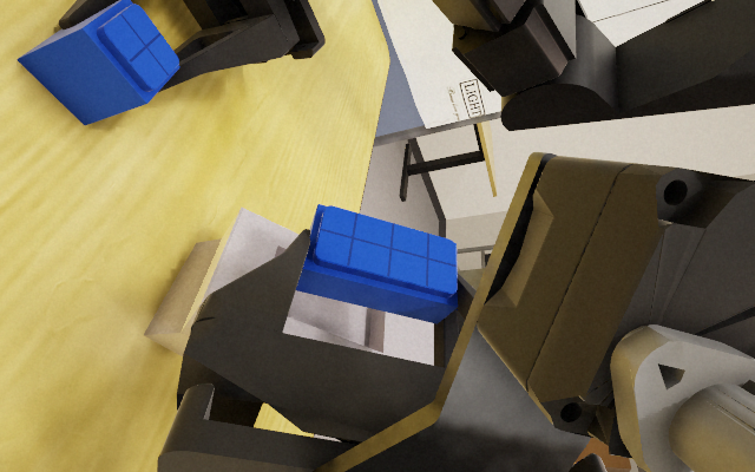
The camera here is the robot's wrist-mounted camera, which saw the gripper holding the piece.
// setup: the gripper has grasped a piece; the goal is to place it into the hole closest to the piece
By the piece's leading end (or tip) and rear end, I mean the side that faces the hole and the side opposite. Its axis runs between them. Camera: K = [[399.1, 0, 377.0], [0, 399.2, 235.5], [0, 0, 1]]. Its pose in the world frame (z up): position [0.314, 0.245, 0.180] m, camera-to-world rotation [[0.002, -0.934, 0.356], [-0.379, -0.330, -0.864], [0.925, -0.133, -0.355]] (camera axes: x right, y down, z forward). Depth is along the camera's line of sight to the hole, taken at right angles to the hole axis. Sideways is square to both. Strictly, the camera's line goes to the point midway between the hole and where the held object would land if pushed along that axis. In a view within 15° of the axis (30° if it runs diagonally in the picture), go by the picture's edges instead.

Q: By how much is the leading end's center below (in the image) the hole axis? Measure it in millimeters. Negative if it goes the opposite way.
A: +4.3
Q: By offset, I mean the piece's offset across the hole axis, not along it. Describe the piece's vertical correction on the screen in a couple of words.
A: Move it up
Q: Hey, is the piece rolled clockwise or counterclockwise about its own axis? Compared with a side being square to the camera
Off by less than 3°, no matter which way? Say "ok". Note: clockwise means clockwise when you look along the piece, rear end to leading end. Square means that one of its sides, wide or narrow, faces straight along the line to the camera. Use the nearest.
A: counterclockwise
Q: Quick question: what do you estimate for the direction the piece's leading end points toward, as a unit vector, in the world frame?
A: [-0.22, -0.73, -0.64]
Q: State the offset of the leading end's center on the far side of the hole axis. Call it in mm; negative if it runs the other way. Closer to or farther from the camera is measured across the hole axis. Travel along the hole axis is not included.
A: -4.9
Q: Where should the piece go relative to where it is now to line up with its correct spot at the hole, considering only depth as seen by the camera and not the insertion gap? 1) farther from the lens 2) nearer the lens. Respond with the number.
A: 1
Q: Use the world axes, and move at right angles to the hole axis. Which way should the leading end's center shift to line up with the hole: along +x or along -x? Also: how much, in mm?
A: +x, 6.2 mm
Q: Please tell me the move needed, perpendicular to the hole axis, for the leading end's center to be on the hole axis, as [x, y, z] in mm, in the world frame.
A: [6.2, -1.8, -1.0]
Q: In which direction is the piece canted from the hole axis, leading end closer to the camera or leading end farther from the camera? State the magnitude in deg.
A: farther, 15°
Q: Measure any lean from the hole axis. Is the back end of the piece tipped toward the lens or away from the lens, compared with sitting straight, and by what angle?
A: Toward the lens, 15°
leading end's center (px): x=372, y=275
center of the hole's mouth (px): x=330, y=299
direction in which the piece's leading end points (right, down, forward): [-0.32, 0.53, 0.78]
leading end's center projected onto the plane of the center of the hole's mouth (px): x=330, y=310
